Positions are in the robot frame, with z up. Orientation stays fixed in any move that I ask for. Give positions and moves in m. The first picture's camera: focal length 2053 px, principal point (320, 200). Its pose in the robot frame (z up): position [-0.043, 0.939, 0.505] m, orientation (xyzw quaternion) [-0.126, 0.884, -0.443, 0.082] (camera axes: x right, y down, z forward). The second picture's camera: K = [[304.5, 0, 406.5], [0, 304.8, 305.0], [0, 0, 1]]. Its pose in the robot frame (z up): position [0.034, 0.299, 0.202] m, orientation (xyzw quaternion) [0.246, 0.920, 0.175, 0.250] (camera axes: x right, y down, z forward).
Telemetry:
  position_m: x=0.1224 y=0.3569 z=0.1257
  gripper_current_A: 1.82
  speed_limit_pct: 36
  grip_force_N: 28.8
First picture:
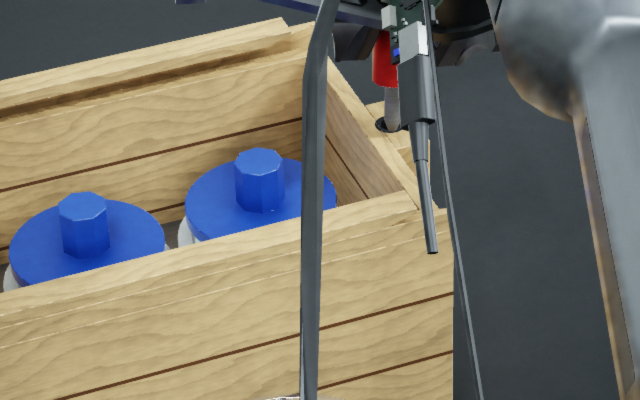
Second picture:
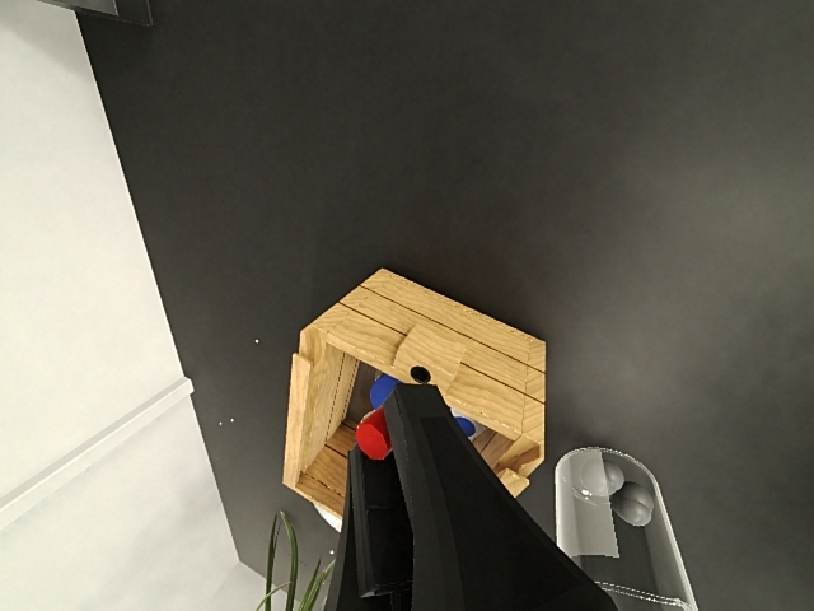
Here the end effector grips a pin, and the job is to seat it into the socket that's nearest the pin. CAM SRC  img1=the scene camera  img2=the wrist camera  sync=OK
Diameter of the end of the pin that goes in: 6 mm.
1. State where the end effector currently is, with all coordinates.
x=0.1224 y=0.3569 z=0.1257
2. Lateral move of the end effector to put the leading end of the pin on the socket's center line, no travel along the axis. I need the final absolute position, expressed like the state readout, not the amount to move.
x=0.1249 y=0.3507 z=0.1257
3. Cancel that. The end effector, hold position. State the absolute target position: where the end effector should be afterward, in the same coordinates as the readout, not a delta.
x=0.1224 y=0.3569 z=0.1257
